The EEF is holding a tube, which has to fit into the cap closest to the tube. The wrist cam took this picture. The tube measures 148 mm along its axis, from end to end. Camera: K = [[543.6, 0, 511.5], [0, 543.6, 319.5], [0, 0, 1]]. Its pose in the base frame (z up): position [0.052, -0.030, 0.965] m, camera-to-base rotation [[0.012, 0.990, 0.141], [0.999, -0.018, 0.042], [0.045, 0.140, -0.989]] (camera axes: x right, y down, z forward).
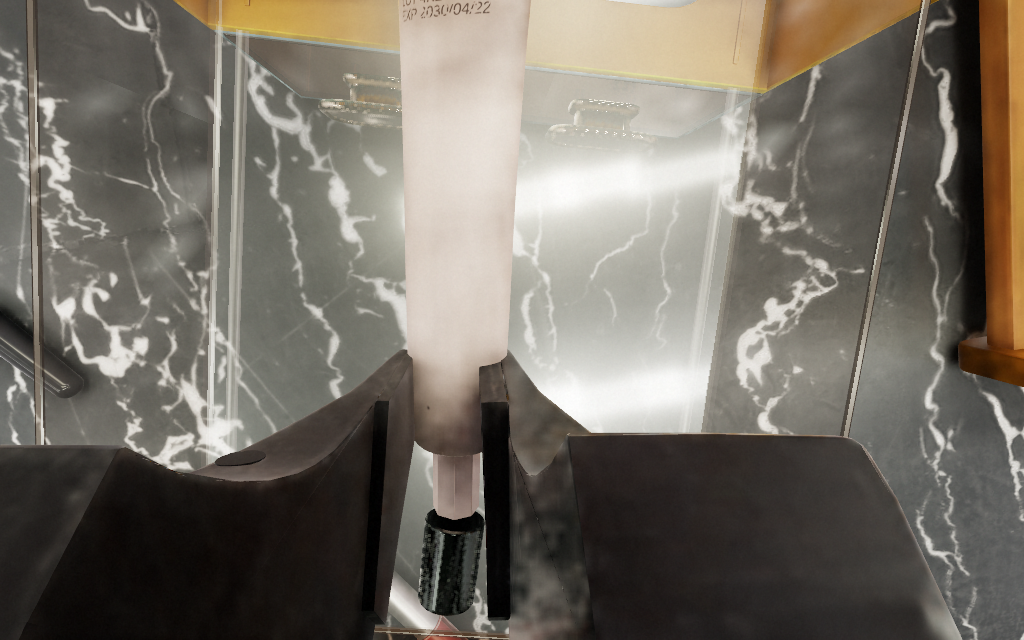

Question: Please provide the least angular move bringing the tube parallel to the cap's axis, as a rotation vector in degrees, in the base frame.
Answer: [-1, -11, -5]

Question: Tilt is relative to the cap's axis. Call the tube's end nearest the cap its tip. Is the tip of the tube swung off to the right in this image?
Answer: Yes.

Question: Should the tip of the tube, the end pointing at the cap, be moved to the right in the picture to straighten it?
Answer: No

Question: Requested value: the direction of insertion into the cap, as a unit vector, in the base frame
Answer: [0.99, -0.14, 0.02]

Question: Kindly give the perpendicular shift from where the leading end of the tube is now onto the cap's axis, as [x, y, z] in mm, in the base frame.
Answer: [0.1, 0.3, -1.6]

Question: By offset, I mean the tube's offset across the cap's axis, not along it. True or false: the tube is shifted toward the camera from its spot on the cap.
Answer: True

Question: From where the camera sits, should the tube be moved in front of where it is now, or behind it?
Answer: behind

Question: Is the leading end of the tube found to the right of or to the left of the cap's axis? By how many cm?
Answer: 0.0 cm

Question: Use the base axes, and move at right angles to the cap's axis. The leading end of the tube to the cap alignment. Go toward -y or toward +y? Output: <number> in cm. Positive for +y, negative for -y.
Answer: 0.0

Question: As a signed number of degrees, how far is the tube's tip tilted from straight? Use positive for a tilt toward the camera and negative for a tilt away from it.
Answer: -11°

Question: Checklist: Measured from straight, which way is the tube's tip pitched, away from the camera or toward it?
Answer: The tip is pitched 11° away from the camera.
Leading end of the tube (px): [456, 505]
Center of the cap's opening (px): [455, 519]
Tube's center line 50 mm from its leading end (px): [457, 341]
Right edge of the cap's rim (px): [480, 521]
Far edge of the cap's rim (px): [456, 507]
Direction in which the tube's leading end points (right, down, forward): [-0.04, 0.95, 0.30]
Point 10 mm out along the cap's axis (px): [459, 486]
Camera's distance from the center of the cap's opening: 17.0 cm
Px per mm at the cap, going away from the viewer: 1.7
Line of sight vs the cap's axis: 63 deg
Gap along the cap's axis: 0.5 cm
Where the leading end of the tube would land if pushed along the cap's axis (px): [454, 521]
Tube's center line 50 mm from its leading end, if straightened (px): [476, 334]
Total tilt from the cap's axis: 12 deg
